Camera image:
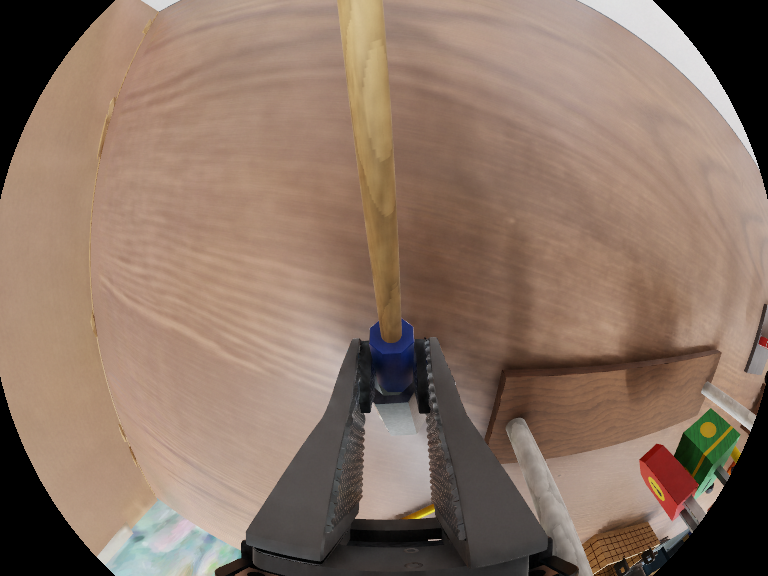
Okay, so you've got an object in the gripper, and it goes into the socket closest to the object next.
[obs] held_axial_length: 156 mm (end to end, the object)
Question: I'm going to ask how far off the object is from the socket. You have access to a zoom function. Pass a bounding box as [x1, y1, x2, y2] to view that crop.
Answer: [330, 290, 460, 420]
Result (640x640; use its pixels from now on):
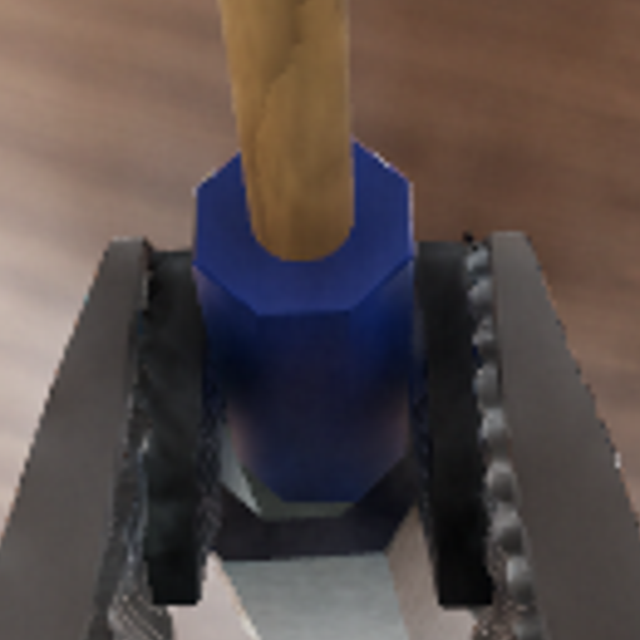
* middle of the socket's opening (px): (303, 439)
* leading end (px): (320, 428)
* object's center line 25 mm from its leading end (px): (309, 295)
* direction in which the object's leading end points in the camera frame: [0.07, 0.67, 0.74]
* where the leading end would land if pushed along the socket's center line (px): (324, 441)
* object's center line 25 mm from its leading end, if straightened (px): (271, 263)

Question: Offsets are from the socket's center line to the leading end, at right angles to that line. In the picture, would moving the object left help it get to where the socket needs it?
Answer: Yes

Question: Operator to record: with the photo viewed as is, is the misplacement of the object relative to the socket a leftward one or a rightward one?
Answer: Rightward

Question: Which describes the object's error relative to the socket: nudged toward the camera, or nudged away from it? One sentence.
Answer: It's nudged toward the camera.

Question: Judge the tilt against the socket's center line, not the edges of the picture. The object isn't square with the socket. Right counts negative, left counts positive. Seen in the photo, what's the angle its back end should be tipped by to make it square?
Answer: 5°

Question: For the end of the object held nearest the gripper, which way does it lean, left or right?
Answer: right

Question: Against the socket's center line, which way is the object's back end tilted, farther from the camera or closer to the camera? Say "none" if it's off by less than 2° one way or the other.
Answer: closer

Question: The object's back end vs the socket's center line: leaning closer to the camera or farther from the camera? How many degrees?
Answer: 9° closer
